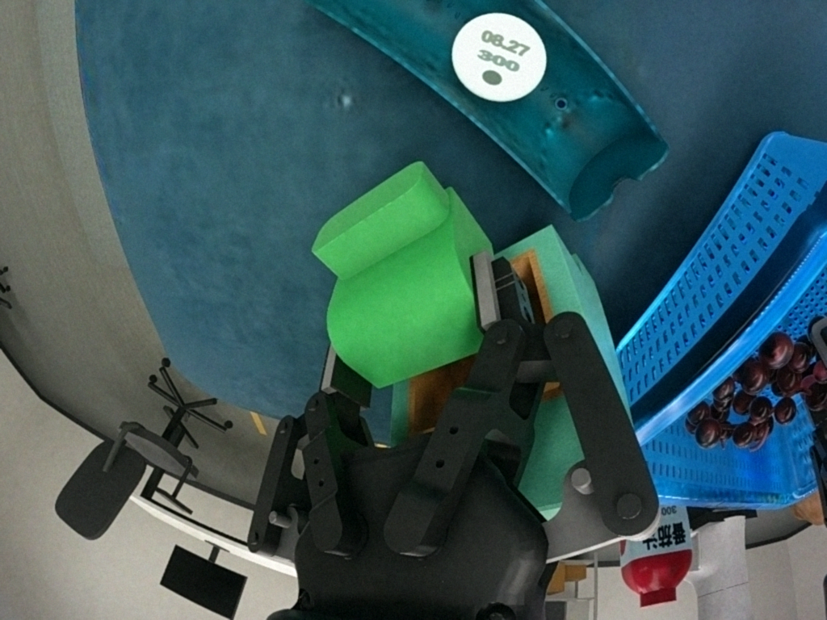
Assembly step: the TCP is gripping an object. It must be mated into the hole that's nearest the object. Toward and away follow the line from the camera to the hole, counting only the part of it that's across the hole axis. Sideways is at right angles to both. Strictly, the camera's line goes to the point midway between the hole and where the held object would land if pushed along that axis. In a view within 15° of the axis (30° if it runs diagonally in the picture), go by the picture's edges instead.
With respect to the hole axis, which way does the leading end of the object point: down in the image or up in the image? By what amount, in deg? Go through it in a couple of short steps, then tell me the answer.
Leading end at (438, 312)
50 mm back along its center line: (367, 236)
If it were straight, that would be at (359, 248)
The difference has a component of 13.9 px up in the image
At about 2.55 px/mm, that's 13.9 / 2.55 = 5.5 mm
Its rear end leans asin(5.5 / 50) = 6° that way, so its leading end points down in the image
Answer: Down, 6°

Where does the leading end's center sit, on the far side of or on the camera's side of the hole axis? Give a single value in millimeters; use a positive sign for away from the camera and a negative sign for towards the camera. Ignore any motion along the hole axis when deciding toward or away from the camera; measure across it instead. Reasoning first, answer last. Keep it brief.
Leading end at (438, 312), hole at (474, 342)
Gap along the axis ≈ 12.2 mm
Pushed straight in, it lands at (453, 325)
Its miss has a component of 27.7 px away from the camera
Scale that way ≈ 1.49 px/mm
Offset = 27.7 / 1.49 = 18.6 mm
Answer: 18.6

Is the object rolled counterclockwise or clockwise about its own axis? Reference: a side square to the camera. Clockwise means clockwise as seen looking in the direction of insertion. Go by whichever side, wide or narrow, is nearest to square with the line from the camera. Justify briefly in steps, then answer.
Across its leading end, its midline runs from (385, 336) to (498, 284)
Square to the camera, that would run from (388, 357) to (487, 266)
So it's rolled about 29° clockwise
Answer: Clockwise

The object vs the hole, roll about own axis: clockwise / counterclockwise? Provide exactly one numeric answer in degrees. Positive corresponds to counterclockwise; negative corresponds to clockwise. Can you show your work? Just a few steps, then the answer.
Across its leading end, its midline runs from (385, 336) to (498, 284)
Matched to the hole, that would run from (385, 334) to (498, 286)
So it's rolled about 1° counterclockwise
Answer: 1

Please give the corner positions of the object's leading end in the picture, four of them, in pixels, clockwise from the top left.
(391, 293), (491, 243), (507, 340), (377, 389)

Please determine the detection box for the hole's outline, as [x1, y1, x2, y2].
[414, 256, 560, 433]

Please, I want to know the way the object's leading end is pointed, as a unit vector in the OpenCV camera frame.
[0.58, 0.60, 0.55]

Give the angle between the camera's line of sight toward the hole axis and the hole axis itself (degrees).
44°

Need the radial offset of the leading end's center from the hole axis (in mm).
18.7 mm
